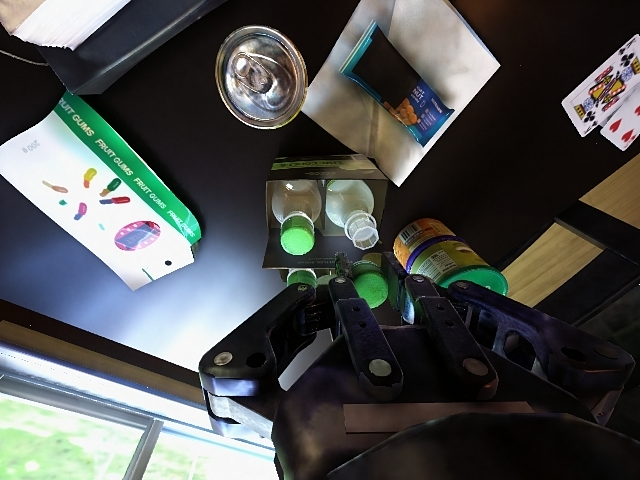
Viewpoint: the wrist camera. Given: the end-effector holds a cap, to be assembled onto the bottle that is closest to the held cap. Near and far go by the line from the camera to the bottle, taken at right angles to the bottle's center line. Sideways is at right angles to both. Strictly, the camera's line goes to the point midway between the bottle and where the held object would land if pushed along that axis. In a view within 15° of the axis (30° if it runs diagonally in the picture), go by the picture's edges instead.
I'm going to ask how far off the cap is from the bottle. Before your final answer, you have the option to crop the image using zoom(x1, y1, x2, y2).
zoom(320, 220, 450, 350)
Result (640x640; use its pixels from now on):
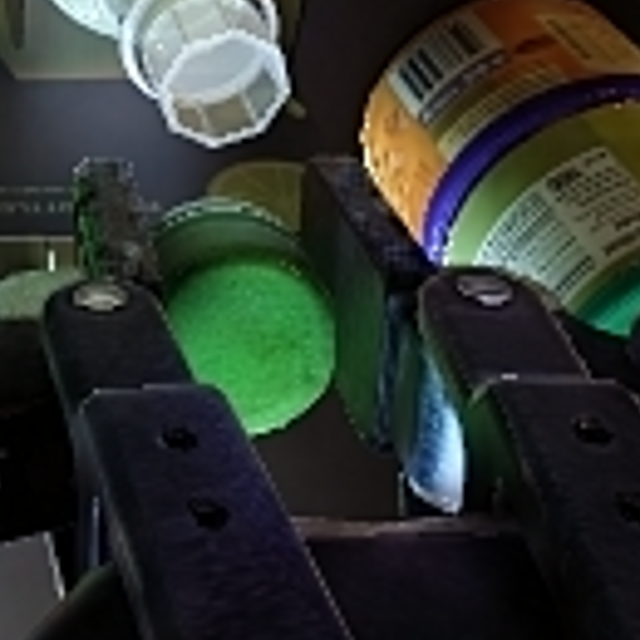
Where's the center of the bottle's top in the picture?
(224, 89)
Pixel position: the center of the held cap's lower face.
(214, 291)
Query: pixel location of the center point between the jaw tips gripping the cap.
(215, 225)
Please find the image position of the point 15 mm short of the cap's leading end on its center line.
(235, 336)
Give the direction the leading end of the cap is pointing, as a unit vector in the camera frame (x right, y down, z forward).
[-0.01, -0.22, 0.97]
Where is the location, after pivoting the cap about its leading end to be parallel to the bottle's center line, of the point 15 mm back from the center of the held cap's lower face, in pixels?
(242, 367)
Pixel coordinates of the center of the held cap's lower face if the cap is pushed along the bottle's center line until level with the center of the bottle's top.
(162, 146)
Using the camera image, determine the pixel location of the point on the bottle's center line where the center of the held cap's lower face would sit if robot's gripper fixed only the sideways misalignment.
(290, 226)
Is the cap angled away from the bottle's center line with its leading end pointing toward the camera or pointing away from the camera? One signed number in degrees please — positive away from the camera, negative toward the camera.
17
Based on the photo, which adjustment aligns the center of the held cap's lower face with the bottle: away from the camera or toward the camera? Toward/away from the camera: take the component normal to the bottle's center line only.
toward
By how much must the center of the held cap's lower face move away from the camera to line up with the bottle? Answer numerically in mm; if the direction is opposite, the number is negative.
-5
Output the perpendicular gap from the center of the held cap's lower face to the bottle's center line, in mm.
13 mm
